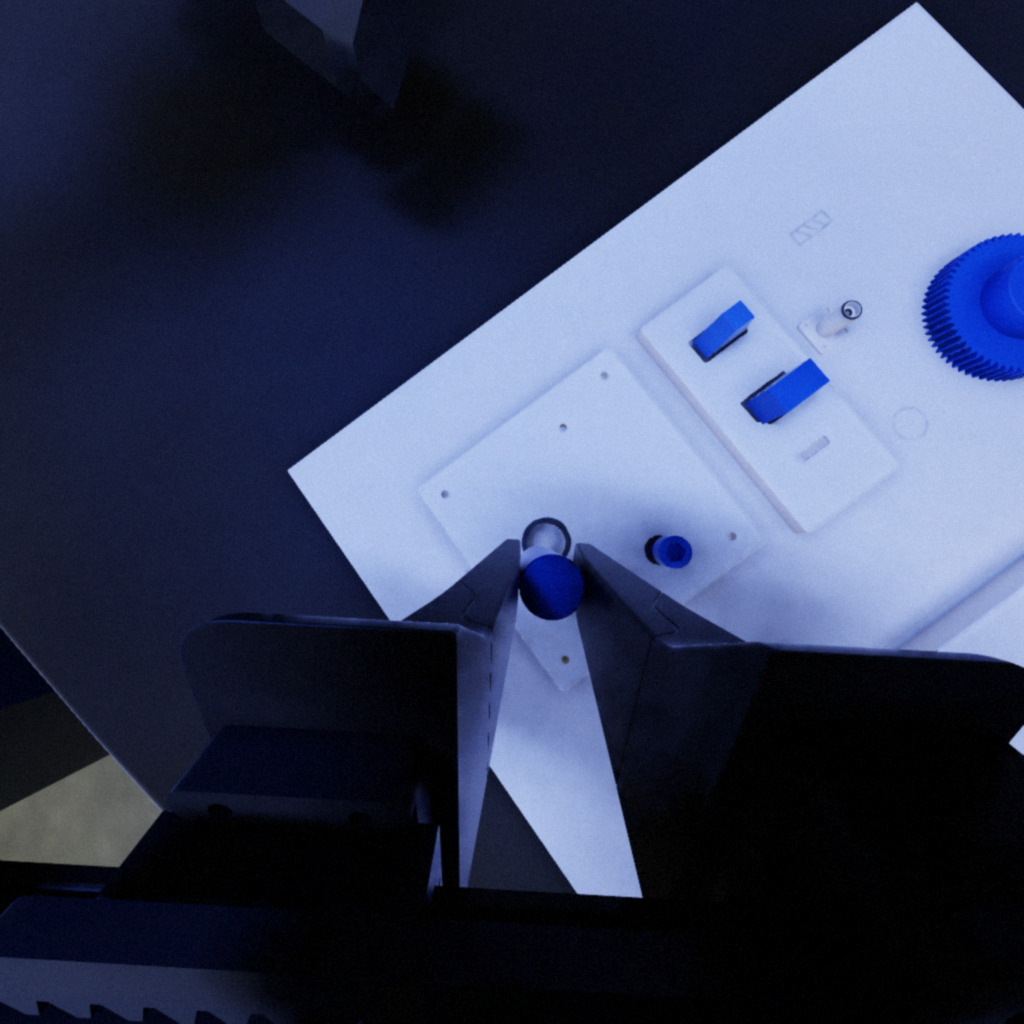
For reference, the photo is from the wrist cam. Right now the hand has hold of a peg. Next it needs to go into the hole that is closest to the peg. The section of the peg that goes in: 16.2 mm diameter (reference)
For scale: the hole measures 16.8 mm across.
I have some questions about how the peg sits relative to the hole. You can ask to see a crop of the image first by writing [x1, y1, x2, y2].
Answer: [480, 490, 620, 630]
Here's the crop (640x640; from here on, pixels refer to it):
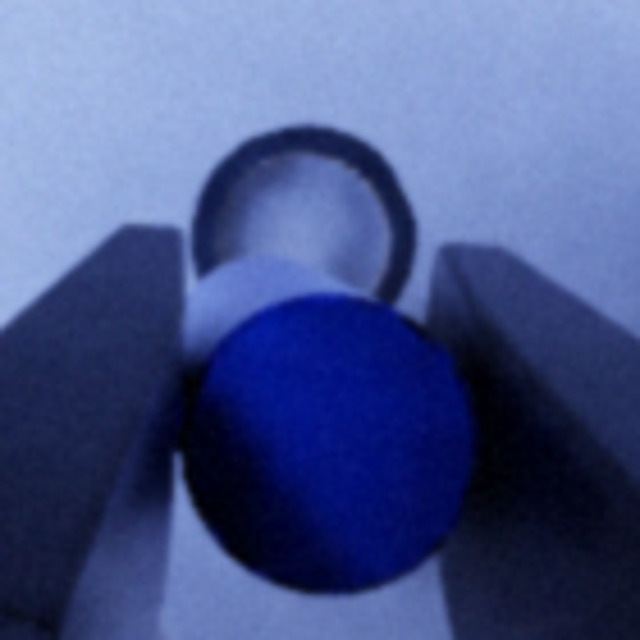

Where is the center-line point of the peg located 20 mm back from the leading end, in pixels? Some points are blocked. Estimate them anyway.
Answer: [284, 380]

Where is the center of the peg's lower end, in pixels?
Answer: [265, 353]

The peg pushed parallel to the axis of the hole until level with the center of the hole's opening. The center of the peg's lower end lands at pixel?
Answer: [261, 332]

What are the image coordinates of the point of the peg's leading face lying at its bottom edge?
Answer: [266, 452]

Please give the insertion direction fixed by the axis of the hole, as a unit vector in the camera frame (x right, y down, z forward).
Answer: [0.05, 0.07, 1.00]

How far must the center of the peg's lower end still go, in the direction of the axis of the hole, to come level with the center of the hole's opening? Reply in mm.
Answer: Can't tell exactly from nearly end-on: probably 14 to 32 mm. A look from the side would help.

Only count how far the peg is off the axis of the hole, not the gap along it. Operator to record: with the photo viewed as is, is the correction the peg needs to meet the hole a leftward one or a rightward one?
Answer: Rightward

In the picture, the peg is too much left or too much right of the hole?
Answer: Too much left

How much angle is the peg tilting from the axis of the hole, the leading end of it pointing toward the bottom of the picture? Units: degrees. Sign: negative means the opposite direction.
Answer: -1

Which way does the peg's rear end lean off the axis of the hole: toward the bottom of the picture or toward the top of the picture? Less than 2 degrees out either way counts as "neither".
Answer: neither

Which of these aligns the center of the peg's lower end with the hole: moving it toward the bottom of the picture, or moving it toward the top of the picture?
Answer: up

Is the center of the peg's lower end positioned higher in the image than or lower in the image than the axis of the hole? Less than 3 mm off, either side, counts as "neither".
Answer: lower

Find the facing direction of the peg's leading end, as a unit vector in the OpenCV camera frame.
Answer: [0.00, 0.05, 1.00]

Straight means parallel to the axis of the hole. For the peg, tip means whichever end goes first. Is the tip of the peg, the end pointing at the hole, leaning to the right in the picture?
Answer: No

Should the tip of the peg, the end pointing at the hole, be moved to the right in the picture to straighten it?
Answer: Yes

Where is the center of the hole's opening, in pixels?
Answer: [302, 240]

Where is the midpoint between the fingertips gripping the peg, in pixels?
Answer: [280, 310]

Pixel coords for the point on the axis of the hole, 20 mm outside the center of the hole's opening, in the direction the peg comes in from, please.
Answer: [311, 243]

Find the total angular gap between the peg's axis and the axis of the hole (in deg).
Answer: 3 degrees
